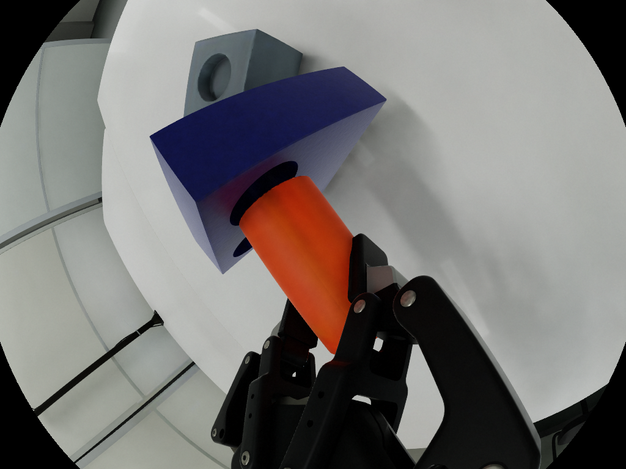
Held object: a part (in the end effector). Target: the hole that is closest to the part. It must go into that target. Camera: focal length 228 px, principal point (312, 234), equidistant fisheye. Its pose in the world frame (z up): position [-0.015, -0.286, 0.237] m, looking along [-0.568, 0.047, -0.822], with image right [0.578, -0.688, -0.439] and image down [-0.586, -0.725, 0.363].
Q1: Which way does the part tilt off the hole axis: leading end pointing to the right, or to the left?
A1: right
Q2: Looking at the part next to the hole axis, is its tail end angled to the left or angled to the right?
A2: left
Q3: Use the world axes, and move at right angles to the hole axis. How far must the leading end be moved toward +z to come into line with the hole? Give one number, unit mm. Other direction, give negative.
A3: +3.3
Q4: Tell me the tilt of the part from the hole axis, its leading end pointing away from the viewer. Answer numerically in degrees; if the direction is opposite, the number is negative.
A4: +2
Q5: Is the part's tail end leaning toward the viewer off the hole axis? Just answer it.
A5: yes
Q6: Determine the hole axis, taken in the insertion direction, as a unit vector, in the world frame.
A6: [0.00, 1.00, 0.00]
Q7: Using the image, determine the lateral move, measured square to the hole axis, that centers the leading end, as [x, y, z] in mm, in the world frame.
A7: [1.4, 0.0, 3.3]
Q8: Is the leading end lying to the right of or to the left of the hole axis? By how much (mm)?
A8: 0.9 mm right
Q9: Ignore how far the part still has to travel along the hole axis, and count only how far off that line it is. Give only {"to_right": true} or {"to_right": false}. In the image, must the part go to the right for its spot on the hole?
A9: {"to_right": false}
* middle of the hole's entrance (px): (265, 194)
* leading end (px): (275, 203)
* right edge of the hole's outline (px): (297, 165)
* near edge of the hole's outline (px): (253, 182)
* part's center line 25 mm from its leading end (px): (302, 241)
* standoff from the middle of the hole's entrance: 6.2 mm
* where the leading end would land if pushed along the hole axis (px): (267, 195)
